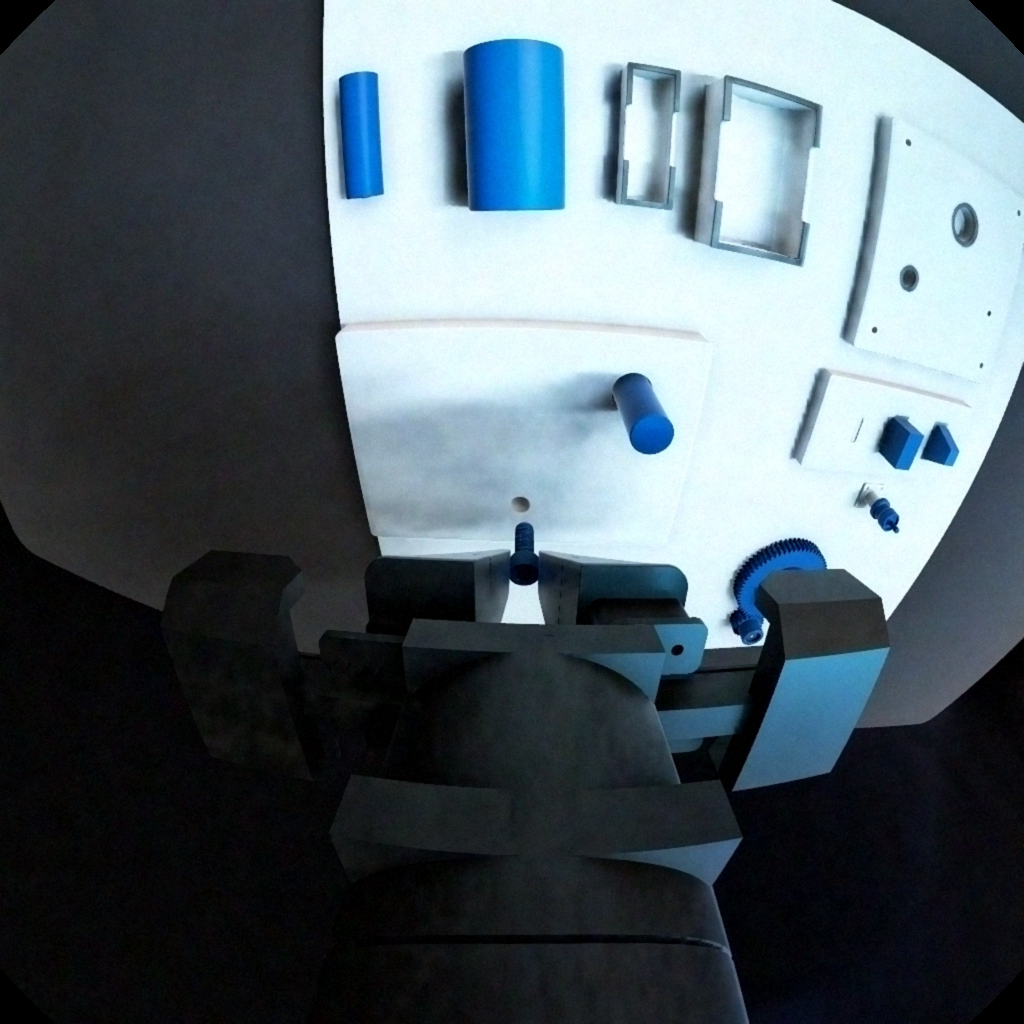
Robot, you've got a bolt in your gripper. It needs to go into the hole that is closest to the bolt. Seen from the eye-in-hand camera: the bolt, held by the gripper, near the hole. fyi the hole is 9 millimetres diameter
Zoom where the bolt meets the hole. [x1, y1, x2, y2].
[460, 460, 580, 580]
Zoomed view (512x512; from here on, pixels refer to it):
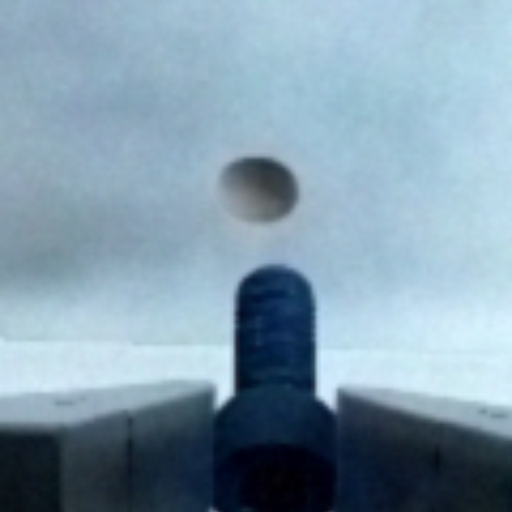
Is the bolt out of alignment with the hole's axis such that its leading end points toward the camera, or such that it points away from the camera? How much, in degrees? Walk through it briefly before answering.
If it were straight, the bolt would be seen about 40° from end-on
It's seen about 39° from end-on
Its tail end leans 40 - 39 = 1° toward the camera, so its leading end points away from the camera
Final answer: 1° away
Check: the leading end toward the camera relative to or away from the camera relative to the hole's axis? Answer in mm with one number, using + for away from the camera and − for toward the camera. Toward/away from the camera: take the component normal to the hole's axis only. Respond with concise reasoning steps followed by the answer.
Leading end at [275, 296], hole at [255, 192]
Gap along the axis ≈ 18.4 mm
Pushed straight in, it lands at [277, 186]
Its miss has a component of 6.7 px toward the camera
Scale that way ≈ 7.37 px/mm
Offset = 6.7 / 7.37 = 0.9 mm
Final answer: -0.9
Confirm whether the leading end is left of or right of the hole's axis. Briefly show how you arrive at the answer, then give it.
Leading end at [275, 296], hole at [255, 192]
Gap along the axis ≈ 18.4 mm
Pushed straight in, it lands at [277, 186]
Its miss has a component of 21.3 px right
Scale that way ≈ 9.26 px/mm
Offset = 21.3 / 9.26 = 2.3 mm
Final answer: right
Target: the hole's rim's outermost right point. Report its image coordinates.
[297, 193]
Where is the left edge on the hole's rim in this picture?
[213, 191]
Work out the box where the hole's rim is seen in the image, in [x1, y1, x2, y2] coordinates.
[214, 158, 297, 224]
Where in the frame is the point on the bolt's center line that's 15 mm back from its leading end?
[274, 396]
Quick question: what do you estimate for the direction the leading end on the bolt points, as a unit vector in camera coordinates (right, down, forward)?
[0.03, -0.61, 0.80]
